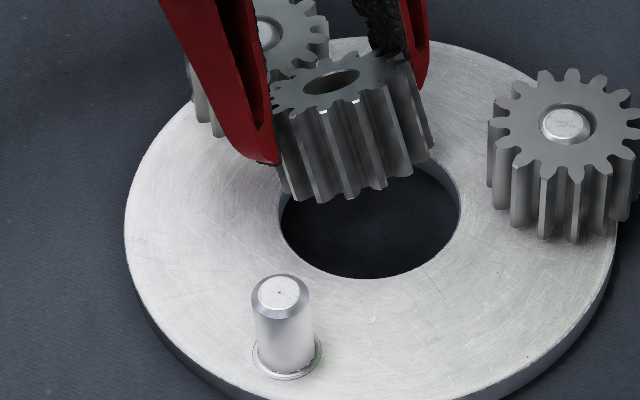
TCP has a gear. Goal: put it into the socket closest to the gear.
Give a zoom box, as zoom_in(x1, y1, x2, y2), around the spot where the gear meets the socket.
zoom_in(230, 10, 580, 360)
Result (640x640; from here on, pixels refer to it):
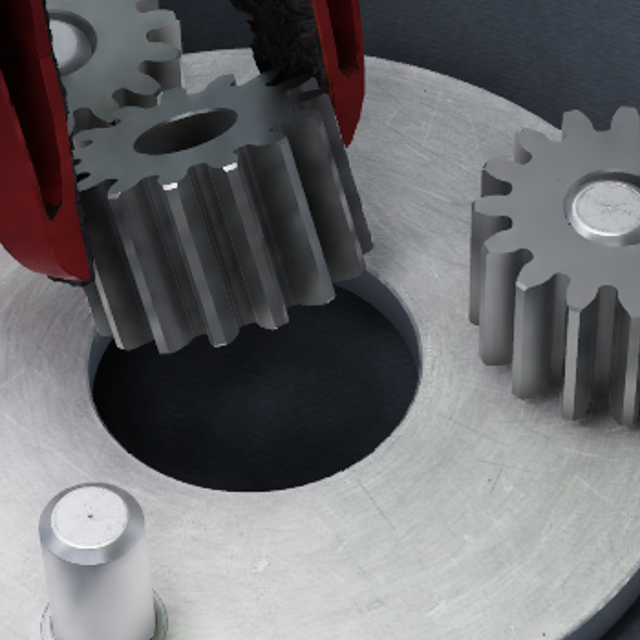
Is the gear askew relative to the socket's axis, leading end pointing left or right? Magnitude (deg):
Right, 13.3 degrees
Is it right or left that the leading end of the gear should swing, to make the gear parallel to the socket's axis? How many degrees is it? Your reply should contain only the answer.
Left, 13.3 degrees
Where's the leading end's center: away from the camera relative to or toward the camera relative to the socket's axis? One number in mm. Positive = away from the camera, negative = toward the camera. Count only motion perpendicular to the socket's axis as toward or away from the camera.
-3.2
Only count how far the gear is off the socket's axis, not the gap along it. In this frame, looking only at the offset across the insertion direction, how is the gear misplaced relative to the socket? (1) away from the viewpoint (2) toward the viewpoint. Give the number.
2
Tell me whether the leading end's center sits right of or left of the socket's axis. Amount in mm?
Left, 2.1 mm
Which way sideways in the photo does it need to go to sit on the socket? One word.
right
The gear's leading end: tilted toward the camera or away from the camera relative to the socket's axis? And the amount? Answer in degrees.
Toward, 25.9 degrees
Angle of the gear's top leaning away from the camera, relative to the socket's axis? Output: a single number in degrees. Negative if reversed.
25.9
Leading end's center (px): [234, 286]
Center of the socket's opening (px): [253, 359]
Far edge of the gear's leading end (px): [246, 230]
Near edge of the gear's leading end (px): [221, 347]
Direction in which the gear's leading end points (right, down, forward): [0.29, 0.88, 0.38]
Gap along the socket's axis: 20.5 mm
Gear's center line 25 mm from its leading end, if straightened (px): [227, 167]
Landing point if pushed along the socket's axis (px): [240, 376]
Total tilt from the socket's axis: 28.9 degrees
